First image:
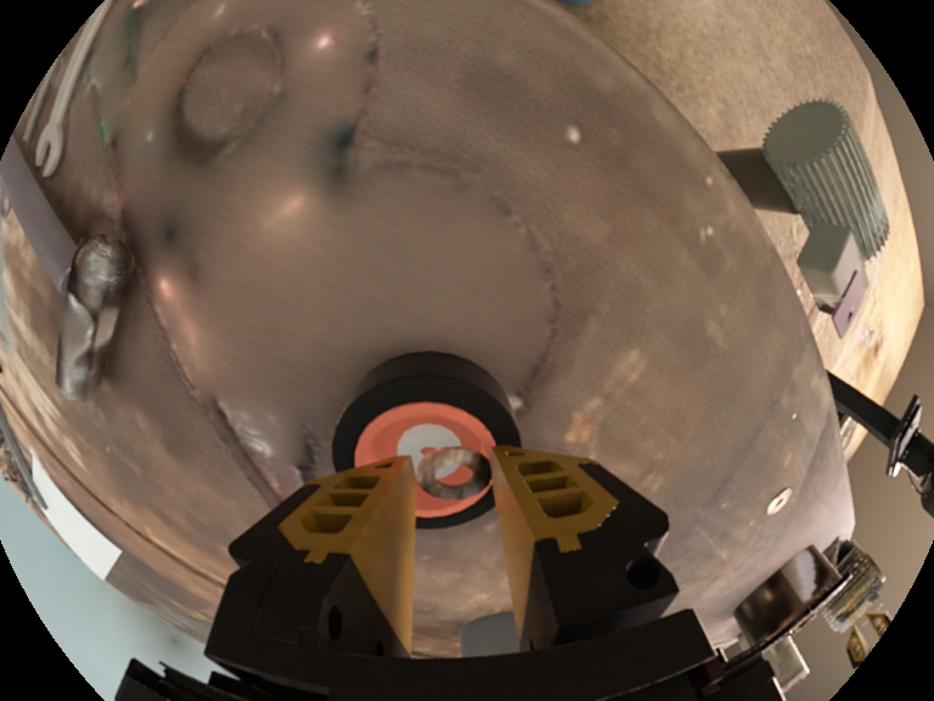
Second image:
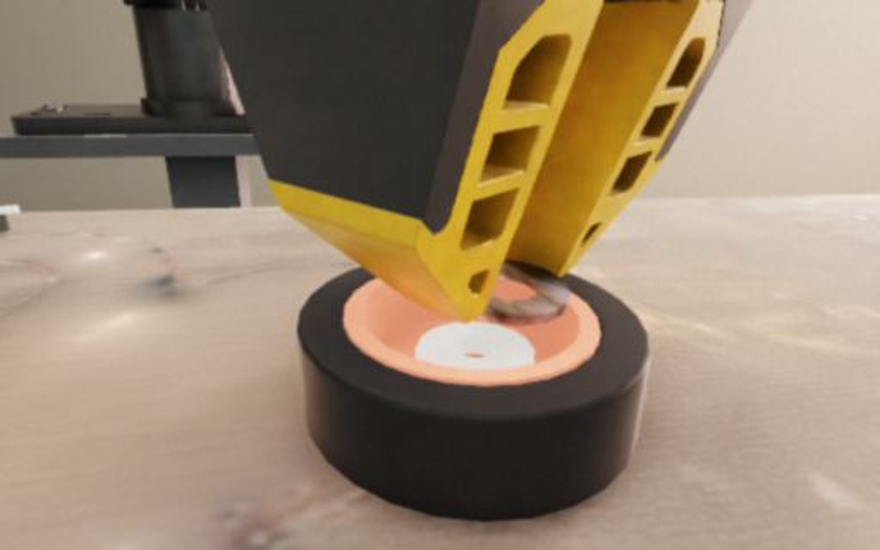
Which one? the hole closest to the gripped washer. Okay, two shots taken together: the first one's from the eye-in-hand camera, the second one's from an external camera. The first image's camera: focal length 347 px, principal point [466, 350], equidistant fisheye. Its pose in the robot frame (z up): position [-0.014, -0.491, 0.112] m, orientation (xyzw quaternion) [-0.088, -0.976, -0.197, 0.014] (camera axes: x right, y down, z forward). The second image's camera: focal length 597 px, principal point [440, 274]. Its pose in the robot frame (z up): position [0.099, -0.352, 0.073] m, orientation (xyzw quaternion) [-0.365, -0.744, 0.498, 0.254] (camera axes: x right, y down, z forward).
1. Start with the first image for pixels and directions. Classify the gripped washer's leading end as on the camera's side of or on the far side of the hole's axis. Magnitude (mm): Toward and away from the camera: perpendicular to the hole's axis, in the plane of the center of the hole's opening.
0.7 mm to the far side
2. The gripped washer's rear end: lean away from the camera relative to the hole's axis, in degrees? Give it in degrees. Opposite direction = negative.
+5
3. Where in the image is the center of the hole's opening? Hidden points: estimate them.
[426, 468]
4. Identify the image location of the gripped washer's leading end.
[454, 472]
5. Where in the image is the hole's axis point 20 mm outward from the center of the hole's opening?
[424, 511]
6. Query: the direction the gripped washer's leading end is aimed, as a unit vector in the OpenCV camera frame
[-0.05, -0.46, 0.89]
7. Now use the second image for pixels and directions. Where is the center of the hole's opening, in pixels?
[470, 310]
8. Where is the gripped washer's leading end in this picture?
[506, 293]
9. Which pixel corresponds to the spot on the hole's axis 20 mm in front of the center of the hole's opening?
[474, 214]
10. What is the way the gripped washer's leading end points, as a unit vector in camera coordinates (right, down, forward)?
[-0.07, 0.90, 0.43]
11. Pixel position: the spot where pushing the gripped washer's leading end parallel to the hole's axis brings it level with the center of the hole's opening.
[505, 299]
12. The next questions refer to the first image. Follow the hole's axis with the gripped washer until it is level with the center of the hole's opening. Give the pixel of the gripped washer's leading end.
[454, 470]
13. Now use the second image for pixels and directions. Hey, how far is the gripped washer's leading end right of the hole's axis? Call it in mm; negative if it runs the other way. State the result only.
+7.2
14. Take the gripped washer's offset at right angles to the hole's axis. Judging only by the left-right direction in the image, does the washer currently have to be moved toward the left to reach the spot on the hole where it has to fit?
Yes
